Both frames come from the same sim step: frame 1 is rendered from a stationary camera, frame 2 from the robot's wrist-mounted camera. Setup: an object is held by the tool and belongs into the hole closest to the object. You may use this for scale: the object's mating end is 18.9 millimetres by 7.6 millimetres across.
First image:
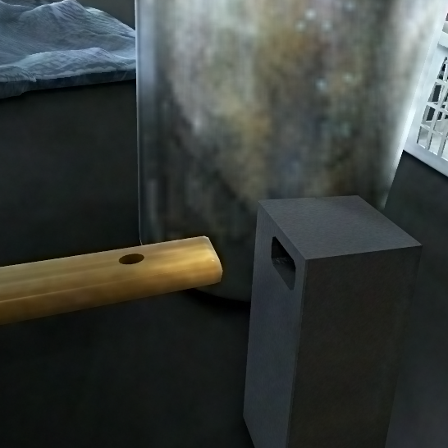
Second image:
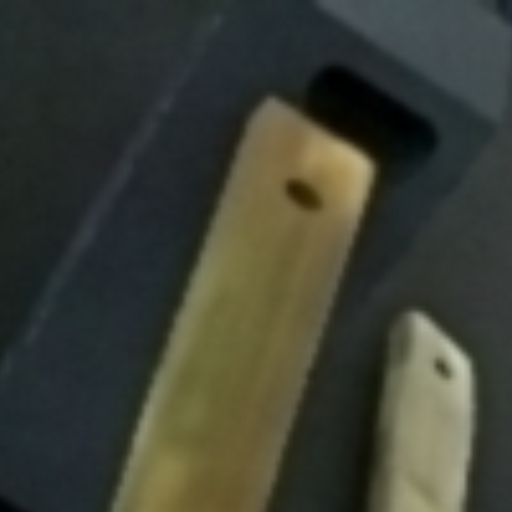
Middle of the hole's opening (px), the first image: [282, 262]
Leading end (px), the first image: [216, 257]
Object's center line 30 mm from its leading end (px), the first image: [86, 278]
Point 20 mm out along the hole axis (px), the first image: [207, 271]
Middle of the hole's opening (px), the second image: [366, 127]
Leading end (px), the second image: [311, 146]
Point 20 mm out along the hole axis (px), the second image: [350, 186]
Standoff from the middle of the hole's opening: 16 mm
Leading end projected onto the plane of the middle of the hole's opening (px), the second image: [325, 99]
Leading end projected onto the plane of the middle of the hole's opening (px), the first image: [274, 251]

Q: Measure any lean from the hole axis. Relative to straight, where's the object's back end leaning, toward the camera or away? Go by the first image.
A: It's leaning away from the camera.

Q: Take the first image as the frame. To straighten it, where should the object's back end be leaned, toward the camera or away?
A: It should be leaned toward the camera.

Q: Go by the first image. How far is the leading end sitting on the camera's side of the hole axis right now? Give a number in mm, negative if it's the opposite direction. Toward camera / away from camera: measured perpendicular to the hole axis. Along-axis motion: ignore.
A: -6

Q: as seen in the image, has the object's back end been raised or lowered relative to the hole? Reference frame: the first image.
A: it's been lowered.

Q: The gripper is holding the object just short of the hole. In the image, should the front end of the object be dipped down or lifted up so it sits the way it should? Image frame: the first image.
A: down

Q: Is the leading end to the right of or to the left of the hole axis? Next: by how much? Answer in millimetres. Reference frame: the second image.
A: Left, 7 mm

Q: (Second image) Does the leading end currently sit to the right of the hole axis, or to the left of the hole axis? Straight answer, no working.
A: Left

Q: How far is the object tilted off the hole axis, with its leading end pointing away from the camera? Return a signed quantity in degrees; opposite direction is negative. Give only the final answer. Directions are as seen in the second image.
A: -3.5
